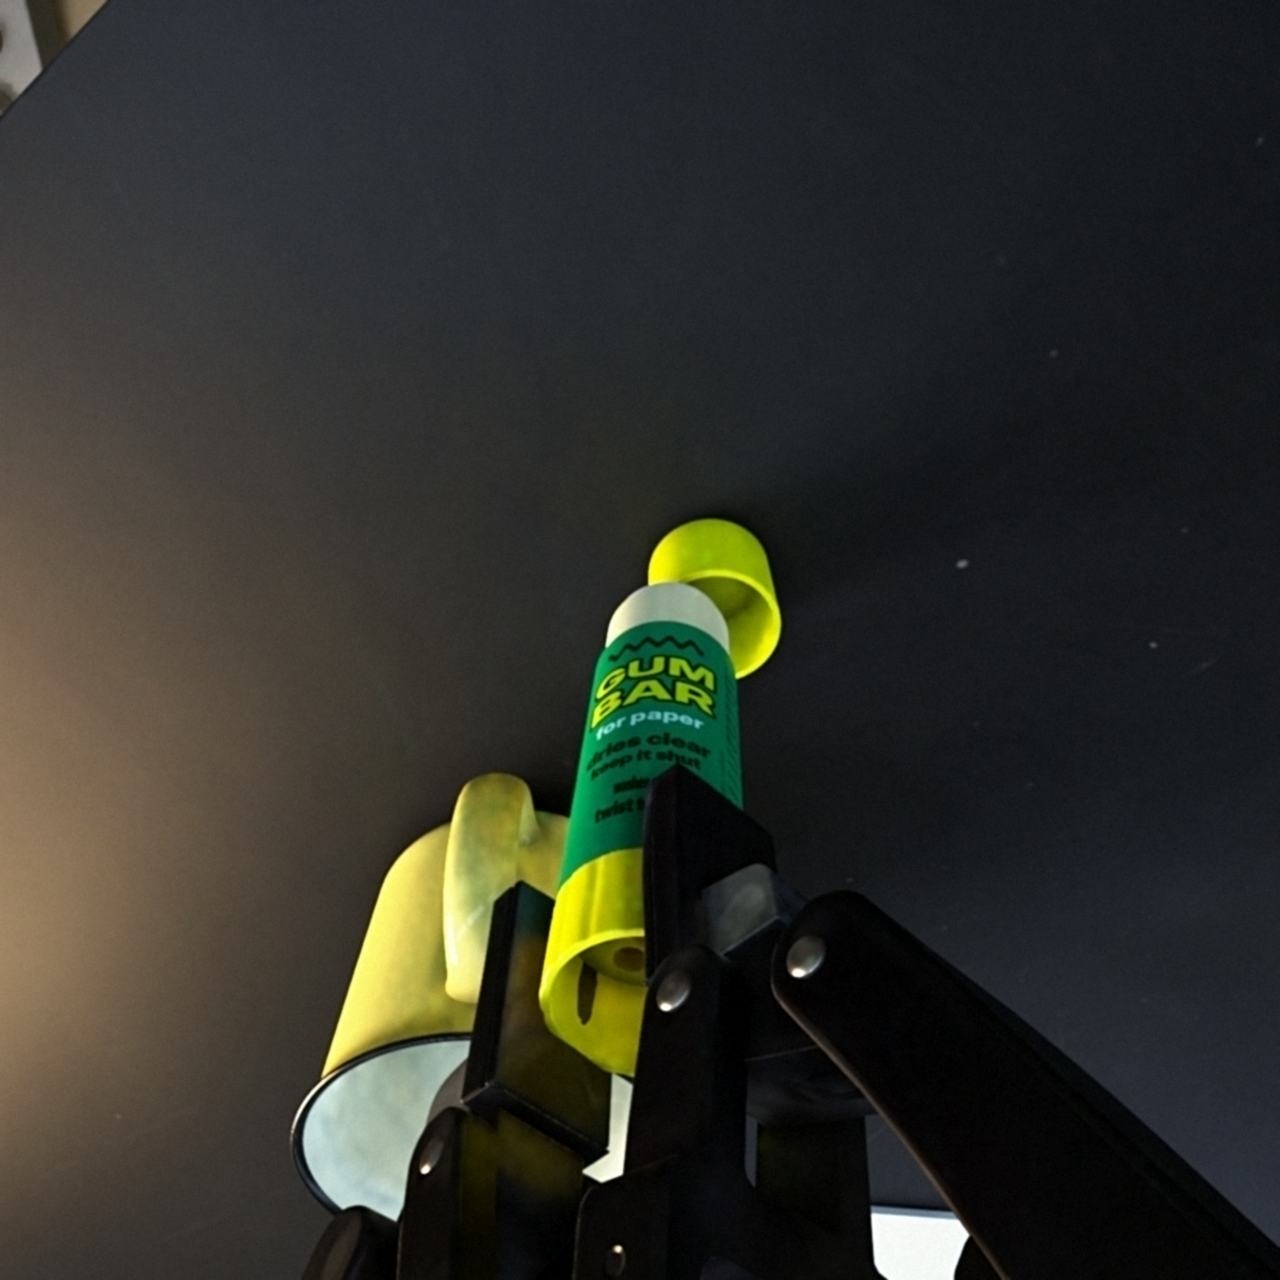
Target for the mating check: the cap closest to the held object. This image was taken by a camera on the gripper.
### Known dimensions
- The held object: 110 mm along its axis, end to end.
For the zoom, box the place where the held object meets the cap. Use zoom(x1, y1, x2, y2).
zoom(460, 490, 820, 850)
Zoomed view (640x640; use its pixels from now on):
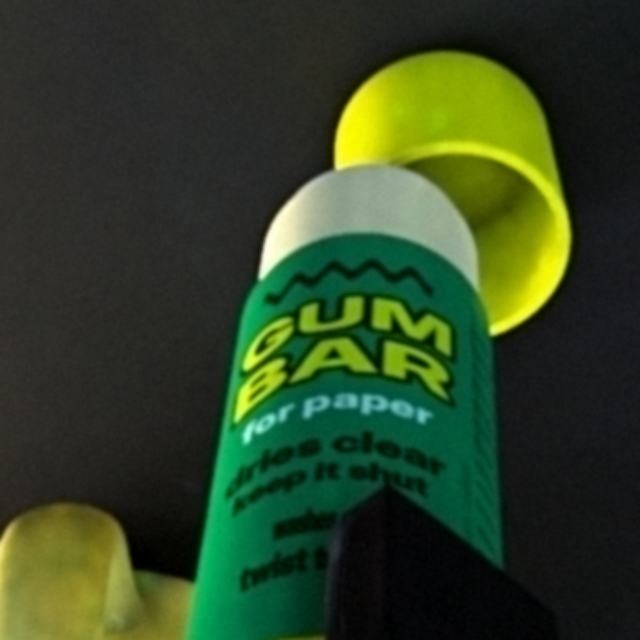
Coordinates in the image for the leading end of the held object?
[371, 247]
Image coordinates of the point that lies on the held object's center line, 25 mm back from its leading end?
[364, 349]
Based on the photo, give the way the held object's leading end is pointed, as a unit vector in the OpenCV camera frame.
[0.05, -0.49, 0.87]
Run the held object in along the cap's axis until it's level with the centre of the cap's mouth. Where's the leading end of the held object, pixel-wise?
[370, 234]
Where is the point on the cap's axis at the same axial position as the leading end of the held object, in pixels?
[454, 258]
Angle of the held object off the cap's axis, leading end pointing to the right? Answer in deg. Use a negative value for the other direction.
+3
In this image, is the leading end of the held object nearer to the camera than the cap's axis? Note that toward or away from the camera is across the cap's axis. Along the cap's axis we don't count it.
yes
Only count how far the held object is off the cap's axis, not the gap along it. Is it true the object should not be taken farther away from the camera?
No
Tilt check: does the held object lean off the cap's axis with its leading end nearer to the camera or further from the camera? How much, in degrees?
3° further
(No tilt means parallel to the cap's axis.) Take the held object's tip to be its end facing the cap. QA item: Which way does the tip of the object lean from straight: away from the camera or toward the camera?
The tip leans 3° away from the camera.
